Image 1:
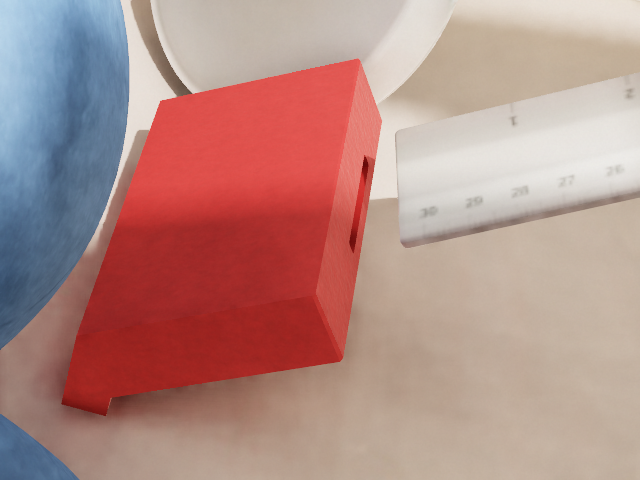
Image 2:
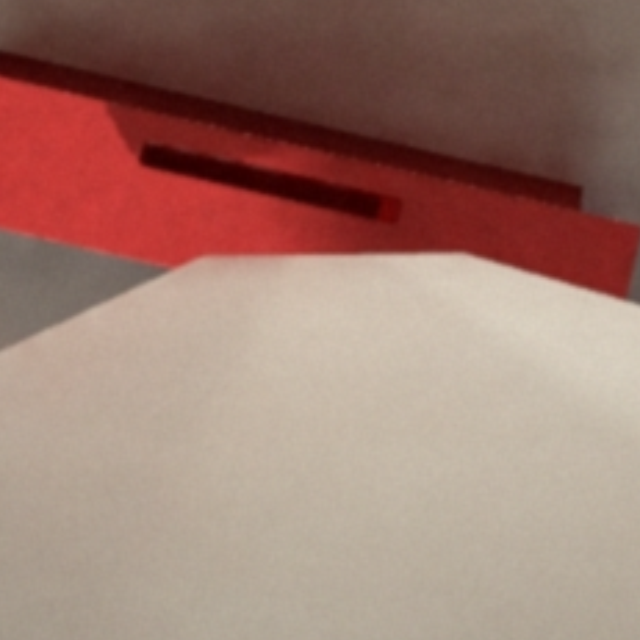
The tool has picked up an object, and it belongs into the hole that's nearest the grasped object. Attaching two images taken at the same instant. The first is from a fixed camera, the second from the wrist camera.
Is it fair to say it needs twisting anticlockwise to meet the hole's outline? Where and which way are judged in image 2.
No
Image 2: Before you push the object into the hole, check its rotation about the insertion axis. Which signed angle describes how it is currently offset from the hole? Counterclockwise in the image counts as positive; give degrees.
+14°
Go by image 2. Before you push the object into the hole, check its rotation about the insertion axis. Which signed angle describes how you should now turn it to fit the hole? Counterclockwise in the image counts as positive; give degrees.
-14°
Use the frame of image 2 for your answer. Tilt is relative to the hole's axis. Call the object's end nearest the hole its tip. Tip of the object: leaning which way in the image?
Right
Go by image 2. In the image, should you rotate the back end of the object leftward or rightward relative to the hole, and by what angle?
Rightward, 3°
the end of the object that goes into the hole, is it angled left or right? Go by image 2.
right
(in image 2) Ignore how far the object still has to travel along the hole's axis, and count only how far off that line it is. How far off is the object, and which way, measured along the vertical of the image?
10 mm toward the bottom
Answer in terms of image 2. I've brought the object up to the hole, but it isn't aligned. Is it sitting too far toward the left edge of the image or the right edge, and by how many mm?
The right edge, 7 mm
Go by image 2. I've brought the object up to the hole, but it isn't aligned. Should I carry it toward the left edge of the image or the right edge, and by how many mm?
The left edge, 7 mm
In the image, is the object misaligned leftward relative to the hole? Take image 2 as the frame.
No
